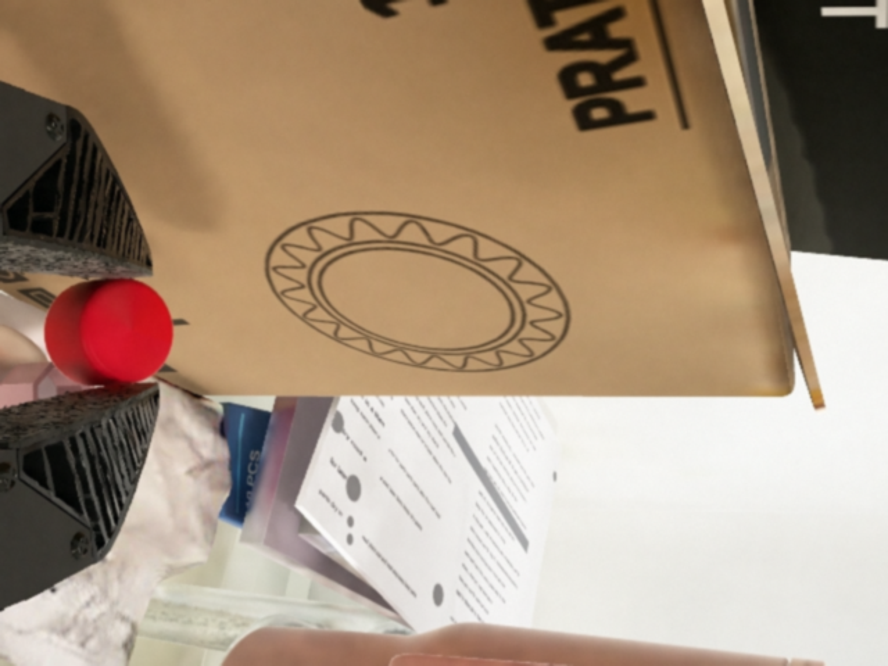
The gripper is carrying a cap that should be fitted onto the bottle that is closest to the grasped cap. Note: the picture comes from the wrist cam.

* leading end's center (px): [91, 333]
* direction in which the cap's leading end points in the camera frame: [-0.82, 0.05, 0.57]
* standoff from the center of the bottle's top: 14.0 mm
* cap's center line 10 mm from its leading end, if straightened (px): [123, 331]
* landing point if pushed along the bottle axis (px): [48, 337]
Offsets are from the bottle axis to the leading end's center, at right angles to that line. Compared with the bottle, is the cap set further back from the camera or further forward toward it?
Further forward
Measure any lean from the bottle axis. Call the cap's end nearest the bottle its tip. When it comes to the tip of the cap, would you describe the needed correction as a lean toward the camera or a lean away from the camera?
Toward
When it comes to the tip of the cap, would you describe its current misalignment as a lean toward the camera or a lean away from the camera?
Away
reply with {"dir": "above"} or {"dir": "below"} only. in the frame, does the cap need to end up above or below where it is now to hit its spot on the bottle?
{"dir": "below"}
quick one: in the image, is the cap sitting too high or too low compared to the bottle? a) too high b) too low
a
